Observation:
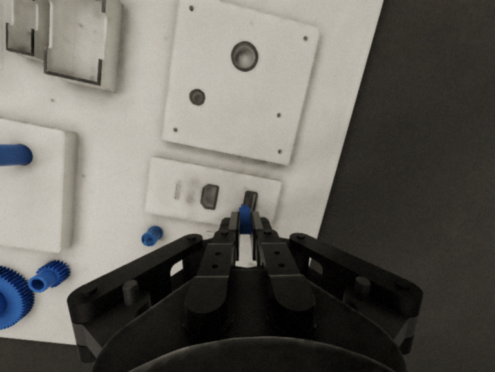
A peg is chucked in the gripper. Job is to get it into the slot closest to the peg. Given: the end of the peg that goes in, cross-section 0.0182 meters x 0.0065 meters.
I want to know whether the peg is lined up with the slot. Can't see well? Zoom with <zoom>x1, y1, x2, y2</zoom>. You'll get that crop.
<zoom>190, 160, 290, 260</zoom>
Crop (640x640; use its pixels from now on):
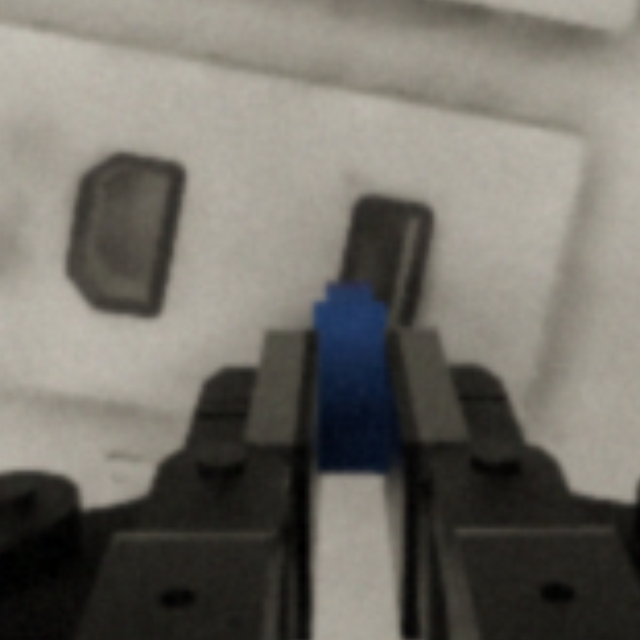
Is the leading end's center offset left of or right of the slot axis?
Left
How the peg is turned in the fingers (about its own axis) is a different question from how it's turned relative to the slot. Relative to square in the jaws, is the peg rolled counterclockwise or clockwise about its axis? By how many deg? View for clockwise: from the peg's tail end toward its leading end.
Clockwise, 0.4 deg
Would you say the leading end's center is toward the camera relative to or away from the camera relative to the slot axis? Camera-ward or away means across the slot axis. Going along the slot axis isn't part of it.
Away
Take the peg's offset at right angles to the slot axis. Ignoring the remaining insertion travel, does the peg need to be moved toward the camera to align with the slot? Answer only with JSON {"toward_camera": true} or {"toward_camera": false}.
{"toward_camera": true}
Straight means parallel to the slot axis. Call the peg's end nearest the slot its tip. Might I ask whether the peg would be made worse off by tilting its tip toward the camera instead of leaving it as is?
Yes
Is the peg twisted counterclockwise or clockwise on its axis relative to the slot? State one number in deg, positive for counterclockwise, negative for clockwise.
11.0
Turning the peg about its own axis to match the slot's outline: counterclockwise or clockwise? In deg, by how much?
Clockwise, 11.0 deg
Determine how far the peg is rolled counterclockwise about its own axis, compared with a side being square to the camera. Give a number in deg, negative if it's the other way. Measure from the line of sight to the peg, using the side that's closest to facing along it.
-2.1
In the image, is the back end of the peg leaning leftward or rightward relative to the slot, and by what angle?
Leftward, 2.8°
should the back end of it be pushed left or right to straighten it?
right
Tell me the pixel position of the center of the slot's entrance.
[380, 279]
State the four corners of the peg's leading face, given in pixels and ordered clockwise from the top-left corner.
[325, 281], [372, 281], [370, 398], [325, 398]
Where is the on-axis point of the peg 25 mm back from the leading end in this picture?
[351, 432]
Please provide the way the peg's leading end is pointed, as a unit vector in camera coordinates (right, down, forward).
[-0.03, -0.31, 0.95]
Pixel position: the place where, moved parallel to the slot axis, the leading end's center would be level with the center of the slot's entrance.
[347, 332]
